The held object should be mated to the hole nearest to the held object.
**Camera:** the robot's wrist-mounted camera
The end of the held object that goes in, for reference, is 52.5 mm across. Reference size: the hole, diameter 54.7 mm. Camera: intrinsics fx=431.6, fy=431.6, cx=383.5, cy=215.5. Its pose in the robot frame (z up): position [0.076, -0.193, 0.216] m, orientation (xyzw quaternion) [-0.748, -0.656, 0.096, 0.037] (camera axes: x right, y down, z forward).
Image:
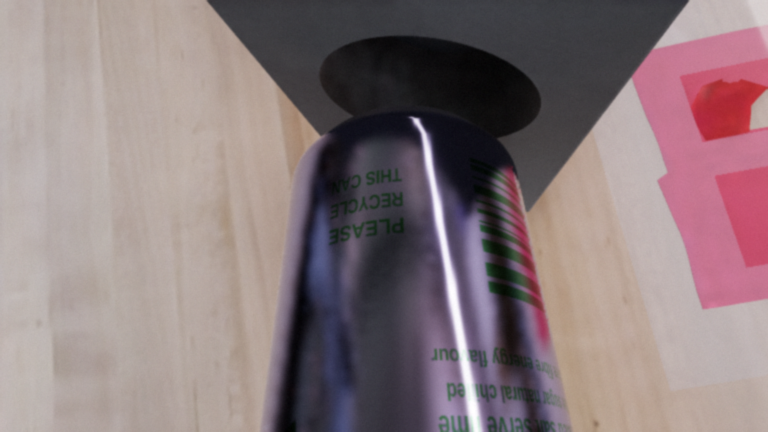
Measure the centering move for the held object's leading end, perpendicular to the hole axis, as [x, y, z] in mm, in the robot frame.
[0.9, 2.7, 0.7]
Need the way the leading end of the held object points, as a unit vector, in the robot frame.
[-0.93, 0.07, -0.37]
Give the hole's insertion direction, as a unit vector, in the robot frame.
[-0.95, 0.30, 0.00]
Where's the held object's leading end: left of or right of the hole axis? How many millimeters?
2.7 mm left
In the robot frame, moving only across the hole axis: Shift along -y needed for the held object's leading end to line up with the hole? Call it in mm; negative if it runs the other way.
-2.7
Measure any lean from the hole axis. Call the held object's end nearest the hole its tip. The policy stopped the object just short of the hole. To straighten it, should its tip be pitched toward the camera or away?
Its tip should be pitched toward the camera.
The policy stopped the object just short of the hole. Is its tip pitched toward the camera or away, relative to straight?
Its tip is pitched away from the camera.
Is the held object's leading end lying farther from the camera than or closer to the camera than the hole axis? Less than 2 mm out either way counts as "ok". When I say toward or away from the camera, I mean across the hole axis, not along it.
ok
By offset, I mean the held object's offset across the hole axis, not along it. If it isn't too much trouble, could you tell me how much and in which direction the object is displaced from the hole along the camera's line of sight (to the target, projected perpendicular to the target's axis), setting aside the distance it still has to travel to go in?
1.0 mm away from the camera
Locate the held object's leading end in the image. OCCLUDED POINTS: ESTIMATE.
(402, 170)
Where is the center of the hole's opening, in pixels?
(426, 100)
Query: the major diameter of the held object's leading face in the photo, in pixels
185
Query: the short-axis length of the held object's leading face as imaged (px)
117
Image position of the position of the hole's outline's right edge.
(534, 119)
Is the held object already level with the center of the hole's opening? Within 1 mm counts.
no
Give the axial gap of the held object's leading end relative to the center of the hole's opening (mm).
18.7
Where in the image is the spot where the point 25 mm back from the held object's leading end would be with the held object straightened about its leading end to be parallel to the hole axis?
(384, 270)
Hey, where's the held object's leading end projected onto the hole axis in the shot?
(413, 171)
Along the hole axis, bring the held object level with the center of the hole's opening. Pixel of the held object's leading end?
(415, 100)
